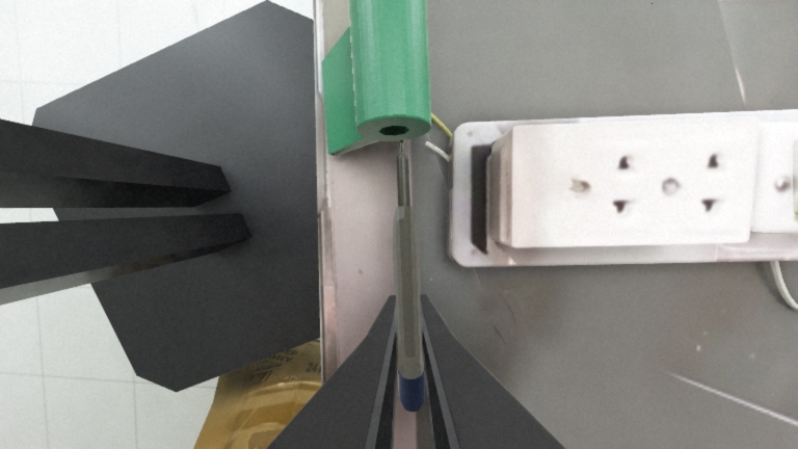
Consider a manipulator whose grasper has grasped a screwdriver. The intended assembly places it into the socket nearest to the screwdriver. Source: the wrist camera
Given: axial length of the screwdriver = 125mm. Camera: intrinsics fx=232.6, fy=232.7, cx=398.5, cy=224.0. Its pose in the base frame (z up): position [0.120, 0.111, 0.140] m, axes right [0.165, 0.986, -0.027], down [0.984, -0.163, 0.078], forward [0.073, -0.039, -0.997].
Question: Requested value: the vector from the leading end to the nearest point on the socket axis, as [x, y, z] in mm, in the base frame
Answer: [-0.3, -2.9, 3.4]
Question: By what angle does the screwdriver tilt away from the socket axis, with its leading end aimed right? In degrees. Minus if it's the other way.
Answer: +0.6
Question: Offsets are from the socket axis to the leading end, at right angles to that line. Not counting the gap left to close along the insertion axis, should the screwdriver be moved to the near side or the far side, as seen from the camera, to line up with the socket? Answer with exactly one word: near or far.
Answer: near
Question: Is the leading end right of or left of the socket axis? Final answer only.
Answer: Right
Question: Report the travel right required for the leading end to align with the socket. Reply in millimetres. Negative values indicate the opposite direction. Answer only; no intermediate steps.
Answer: -3
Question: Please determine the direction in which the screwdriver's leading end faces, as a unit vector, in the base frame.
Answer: [-0.99, 0.12, 0.00]
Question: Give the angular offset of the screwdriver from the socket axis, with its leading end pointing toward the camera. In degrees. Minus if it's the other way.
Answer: +0.2
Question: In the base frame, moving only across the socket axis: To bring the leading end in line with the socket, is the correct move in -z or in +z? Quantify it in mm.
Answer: +z, 3 mm
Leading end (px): (401, 137)
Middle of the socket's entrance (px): (394, 130)
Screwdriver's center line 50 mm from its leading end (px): (406, 250)
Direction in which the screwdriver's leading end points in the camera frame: [-0.04, -1.00, -0.08]
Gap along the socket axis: 2 mm
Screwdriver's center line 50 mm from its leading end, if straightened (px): (407, 250)
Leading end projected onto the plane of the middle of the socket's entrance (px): (401, 132)
